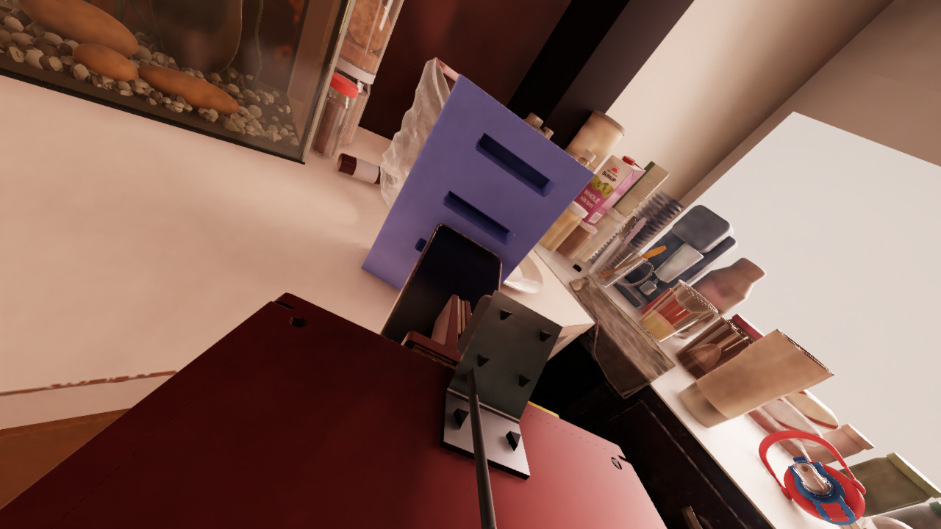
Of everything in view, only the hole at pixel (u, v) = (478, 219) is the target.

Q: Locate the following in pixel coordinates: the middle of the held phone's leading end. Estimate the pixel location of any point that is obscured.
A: [469, 242]
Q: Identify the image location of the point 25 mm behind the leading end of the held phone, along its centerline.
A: [465, 256]
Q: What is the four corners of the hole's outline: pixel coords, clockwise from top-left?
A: [448, 189], [516, 234], [506, 246], [440, 203]
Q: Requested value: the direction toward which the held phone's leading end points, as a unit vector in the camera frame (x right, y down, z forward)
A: [0.14, -0.56, 0.82]
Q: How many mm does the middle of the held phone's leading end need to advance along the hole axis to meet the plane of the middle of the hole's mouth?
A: Can't tell exactly at this size: roughly 0 to 30 mm. A closer look would settle it.
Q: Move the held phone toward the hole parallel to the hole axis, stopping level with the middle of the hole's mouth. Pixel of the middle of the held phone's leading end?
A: [471, 237]
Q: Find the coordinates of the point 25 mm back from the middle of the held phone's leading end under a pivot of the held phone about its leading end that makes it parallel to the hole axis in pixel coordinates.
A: [466, 253]
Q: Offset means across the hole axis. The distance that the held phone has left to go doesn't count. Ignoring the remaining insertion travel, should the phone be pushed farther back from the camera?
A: No.
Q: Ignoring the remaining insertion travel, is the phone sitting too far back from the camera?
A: Yes.
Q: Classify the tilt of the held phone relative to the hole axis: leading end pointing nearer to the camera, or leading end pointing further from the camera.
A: Nearer
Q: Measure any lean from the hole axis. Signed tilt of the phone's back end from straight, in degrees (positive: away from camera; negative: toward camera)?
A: +6°
